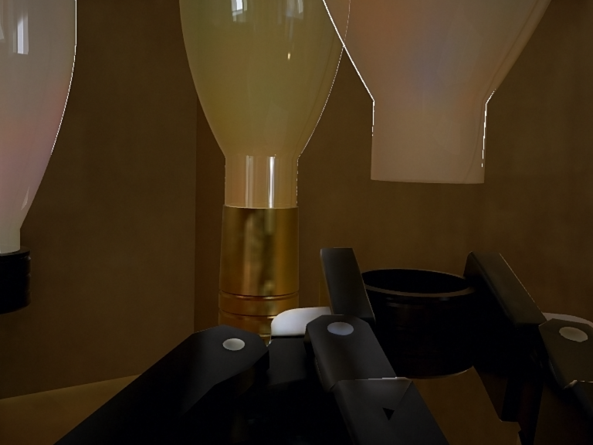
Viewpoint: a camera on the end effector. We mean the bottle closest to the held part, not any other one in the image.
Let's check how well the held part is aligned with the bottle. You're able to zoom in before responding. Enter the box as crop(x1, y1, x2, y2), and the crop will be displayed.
crop(260, 120, 550, 410)
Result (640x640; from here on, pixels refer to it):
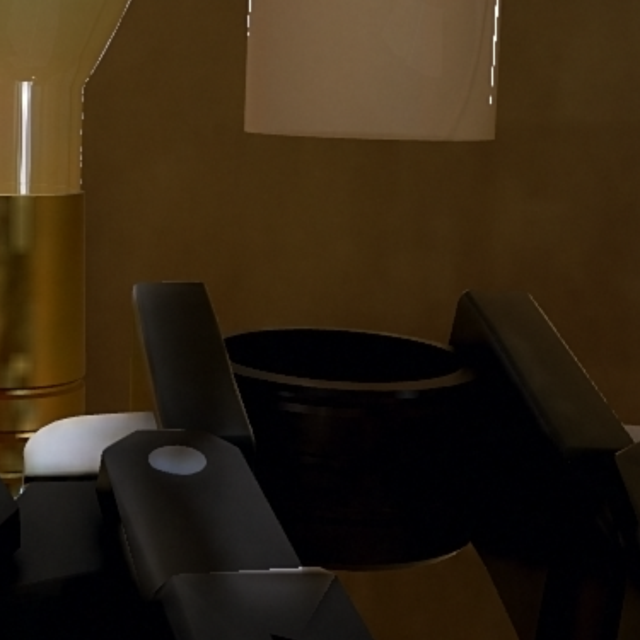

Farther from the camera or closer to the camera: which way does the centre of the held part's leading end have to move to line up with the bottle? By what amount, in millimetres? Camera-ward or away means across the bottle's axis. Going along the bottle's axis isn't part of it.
Hard to tell from this view: probably between 17.0 mm closer and 5.0 mm farther. A closer look or another angle would help.

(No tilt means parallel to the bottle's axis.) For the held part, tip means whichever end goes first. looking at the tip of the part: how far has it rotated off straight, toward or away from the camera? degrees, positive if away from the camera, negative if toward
-2°

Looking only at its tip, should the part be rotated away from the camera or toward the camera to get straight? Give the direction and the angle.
Away from the camera, 2°

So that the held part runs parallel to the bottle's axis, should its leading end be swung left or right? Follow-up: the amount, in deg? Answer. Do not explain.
Left, 1°

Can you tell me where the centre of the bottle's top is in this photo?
[367, 134]

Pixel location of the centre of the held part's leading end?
[337, 353]

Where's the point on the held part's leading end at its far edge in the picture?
[339, 326]

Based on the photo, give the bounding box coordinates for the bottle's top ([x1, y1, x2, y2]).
[246, 129, 493, 140]

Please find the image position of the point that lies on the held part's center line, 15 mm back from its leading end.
[329, 495]

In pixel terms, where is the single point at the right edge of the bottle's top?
[495, 138]

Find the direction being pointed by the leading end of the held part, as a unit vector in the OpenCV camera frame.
[0.03, -0.99, -0.14]

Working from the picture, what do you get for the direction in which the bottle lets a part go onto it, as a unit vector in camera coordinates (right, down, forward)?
[0.03, -1.00, -0.10]

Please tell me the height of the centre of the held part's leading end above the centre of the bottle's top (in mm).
22.5 mm

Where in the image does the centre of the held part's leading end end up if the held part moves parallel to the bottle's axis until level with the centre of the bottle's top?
[346, 134]

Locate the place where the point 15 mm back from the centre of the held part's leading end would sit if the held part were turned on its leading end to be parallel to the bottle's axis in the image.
[331, 496]

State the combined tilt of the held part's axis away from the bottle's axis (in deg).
2°
